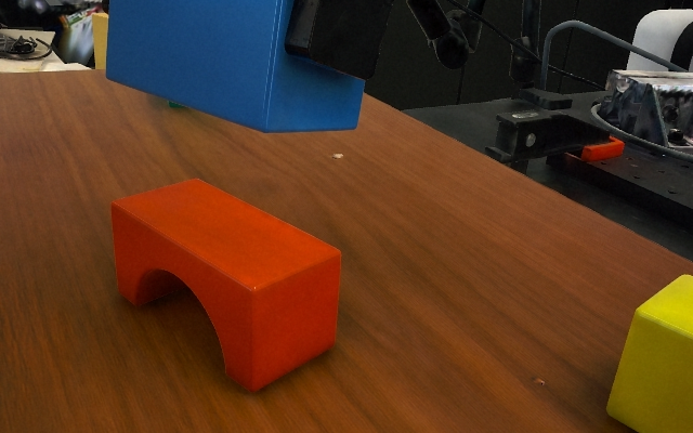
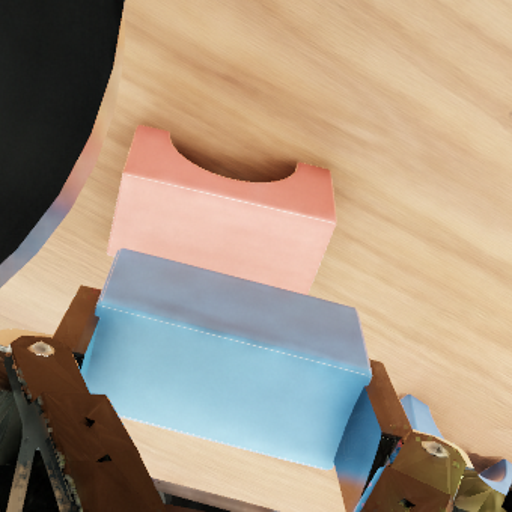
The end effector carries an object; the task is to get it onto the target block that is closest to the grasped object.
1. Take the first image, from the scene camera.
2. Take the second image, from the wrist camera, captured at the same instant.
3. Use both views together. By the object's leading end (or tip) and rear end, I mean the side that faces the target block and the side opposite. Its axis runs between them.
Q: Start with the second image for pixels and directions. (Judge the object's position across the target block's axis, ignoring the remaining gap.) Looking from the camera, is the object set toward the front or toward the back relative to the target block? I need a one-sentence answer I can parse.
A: It is set toward the back.
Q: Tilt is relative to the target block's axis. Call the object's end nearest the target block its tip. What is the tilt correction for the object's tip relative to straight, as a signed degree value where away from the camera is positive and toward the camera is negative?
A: -9°
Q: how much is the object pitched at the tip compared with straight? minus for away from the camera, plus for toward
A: -9°
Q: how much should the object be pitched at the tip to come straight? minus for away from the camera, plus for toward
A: +9°
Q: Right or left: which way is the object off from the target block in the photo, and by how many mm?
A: Right, 3.1 mm
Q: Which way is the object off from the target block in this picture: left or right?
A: right
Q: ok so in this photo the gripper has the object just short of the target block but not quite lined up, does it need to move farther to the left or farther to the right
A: farther to the left
